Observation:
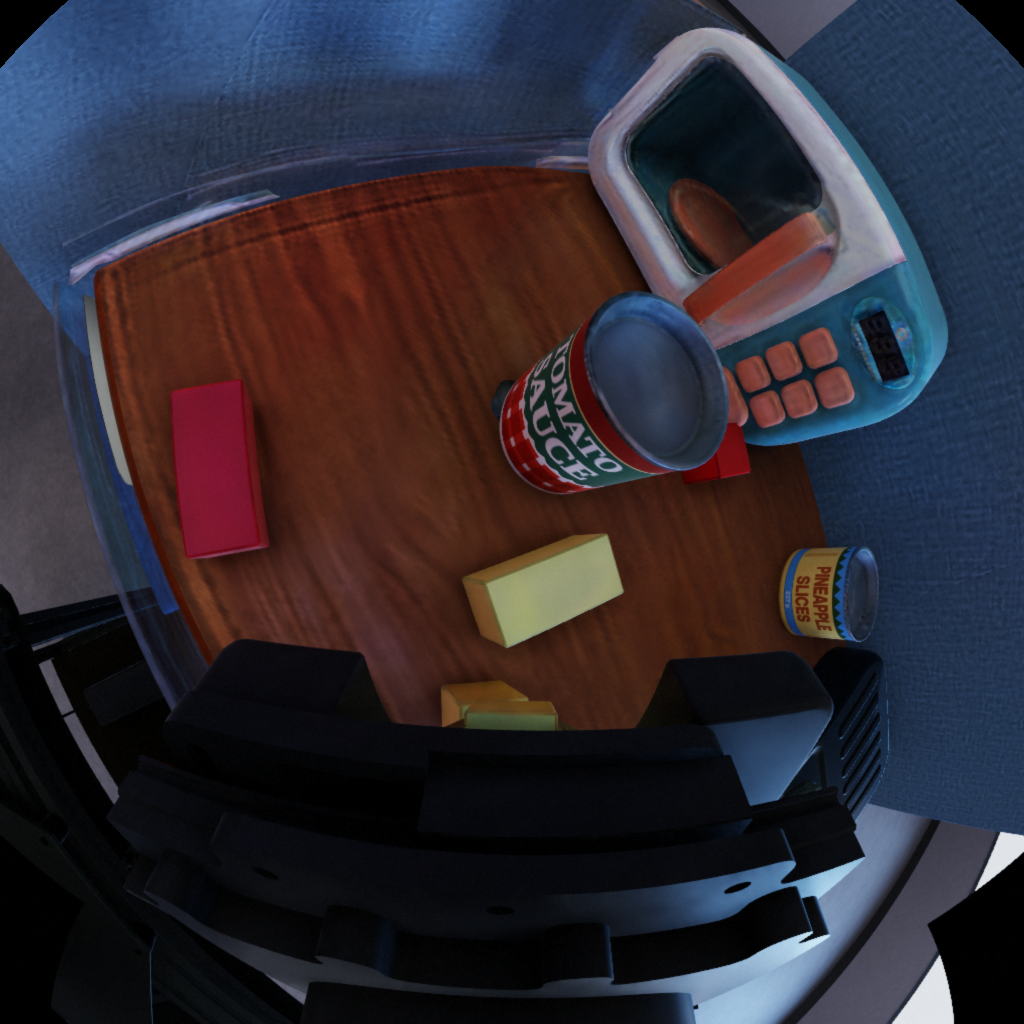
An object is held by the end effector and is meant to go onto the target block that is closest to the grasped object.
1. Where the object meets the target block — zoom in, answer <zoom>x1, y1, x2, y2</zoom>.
<zoom>390, 640, 590, 840</zoom>
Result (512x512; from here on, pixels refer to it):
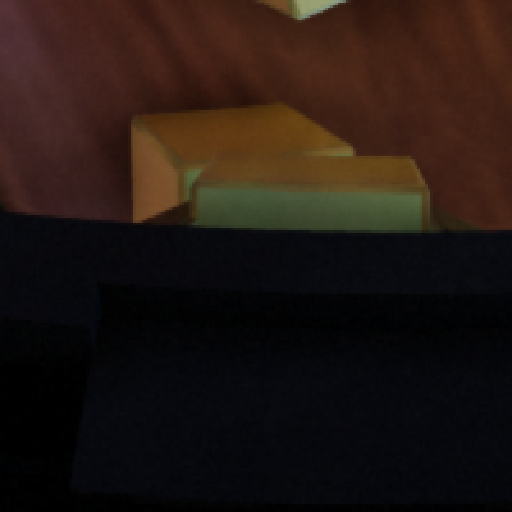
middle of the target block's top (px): [270, 241]
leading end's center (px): [312, 253]
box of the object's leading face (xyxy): [210, 150, 415, 351]
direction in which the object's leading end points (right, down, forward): [0.00, 0.26, 0.97]
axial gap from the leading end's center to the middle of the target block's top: 16 mm
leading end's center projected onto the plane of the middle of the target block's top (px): [271, 217]
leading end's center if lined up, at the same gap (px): [311, 279]
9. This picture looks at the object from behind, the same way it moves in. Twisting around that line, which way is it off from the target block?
Clockwise.
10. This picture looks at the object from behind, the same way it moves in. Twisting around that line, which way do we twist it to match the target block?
Counterclockwise.
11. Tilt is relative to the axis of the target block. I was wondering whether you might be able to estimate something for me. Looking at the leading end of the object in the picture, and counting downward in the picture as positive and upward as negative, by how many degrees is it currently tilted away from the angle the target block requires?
+10°
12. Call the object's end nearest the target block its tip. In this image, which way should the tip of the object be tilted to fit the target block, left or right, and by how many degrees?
Left, 23 degrees
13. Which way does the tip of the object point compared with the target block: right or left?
Right
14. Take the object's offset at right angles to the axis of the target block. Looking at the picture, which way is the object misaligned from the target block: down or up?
Up
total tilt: 25°
